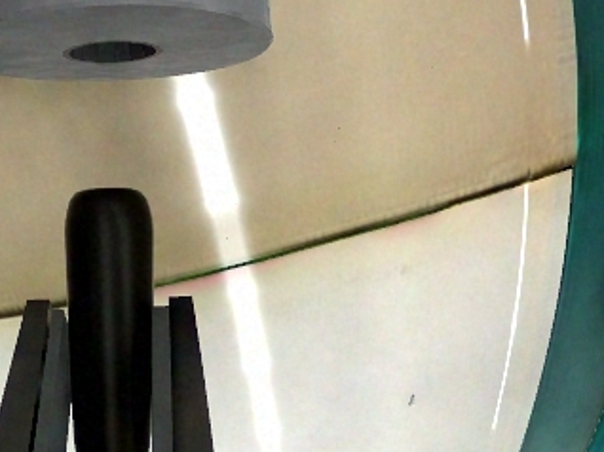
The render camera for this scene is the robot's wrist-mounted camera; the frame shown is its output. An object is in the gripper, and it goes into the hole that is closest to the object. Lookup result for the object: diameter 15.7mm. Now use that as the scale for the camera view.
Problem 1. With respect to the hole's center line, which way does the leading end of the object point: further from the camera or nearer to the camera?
further
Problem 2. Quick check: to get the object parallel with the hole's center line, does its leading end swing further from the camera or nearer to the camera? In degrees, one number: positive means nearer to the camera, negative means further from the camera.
5
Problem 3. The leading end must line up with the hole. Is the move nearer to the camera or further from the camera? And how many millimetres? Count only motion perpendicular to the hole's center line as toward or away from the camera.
5 mm further
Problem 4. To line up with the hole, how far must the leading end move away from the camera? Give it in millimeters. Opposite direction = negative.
5
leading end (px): (107, 189)
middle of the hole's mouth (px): (112, 52)
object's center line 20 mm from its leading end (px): (110, 302)
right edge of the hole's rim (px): (156, 51)
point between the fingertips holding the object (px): (111, 328)
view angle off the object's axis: 86°
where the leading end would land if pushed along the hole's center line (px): (102, 46)
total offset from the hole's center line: 6 mm
